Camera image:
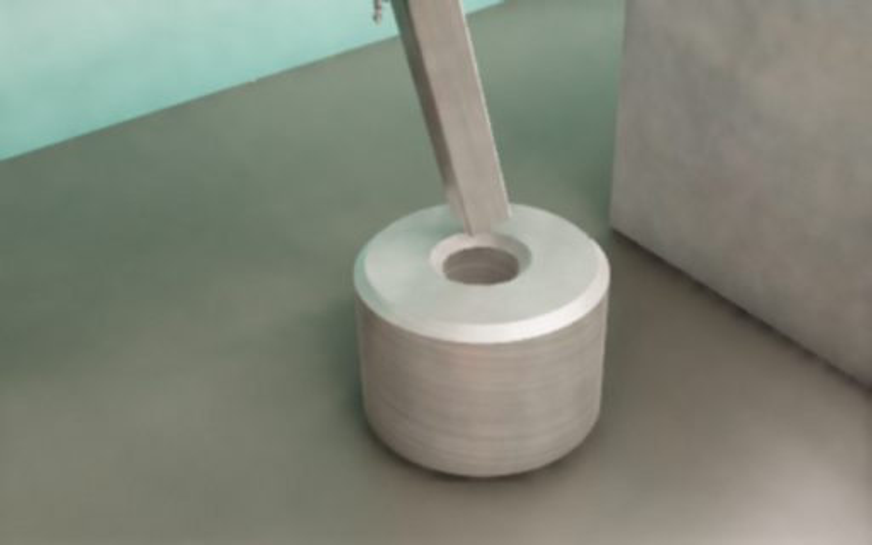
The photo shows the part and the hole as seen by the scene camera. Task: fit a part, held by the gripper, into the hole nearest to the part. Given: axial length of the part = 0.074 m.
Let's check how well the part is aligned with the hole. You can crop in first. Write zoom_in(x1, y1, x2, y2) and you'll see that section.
zoom_in(320, 0, 630, 310)
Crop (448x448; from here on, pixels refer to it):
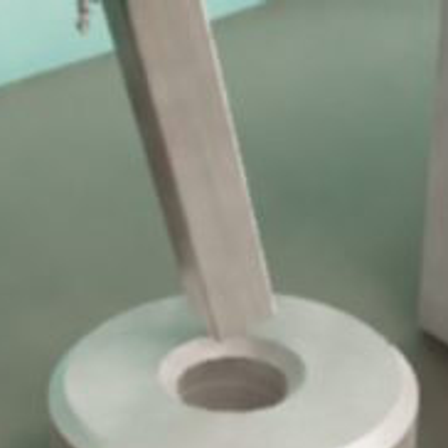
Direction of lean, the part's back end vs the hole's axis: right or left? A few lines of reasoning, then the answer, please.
Leading end at (233, 313)
30 mm back along its center line: (181, 115)
If it were straight, that would be at (233, 70)
The difference has a component of 50.8 px left
At about 9.44 px/mm, that's 50.8 / 9.44 = 5.4 mm
Its back end leans asin(5.4 / 30) = 10° that way, so its leading end points right
Answer: left
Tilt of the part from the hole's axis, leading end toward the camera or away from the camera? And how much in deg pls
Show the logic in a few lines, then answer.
If it were straight, the part would be seen about 61° from end-on
It's seen about 45° from end-on
Its back end leans 61 - 45 = 16° toward the camera, so its leading end points away from the camera
Answer: away, 16°
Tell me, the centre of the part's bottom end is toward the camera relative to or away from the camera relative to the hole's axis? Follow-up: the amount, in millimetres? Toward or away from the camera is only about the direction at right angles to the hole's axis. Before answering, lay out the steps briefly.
Leading end at (233, 313), hole at (232, 372)
Gap along the axis ≈ 6.0 mm
Pushed straight in, it lands at (233, 356)
Its miss has a component of 15.3 px away from the camera
Scale that way ≈ 4.35 px/mm
Offset = 15.3 / 4.35 = 3.5 mm
Answer: away, 3.5 mm
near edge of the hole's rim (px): (232, 410)
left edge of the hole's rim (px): (162, 372)
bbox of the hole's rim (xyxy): [163, 337, 301, 409]
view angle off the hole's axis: 58°
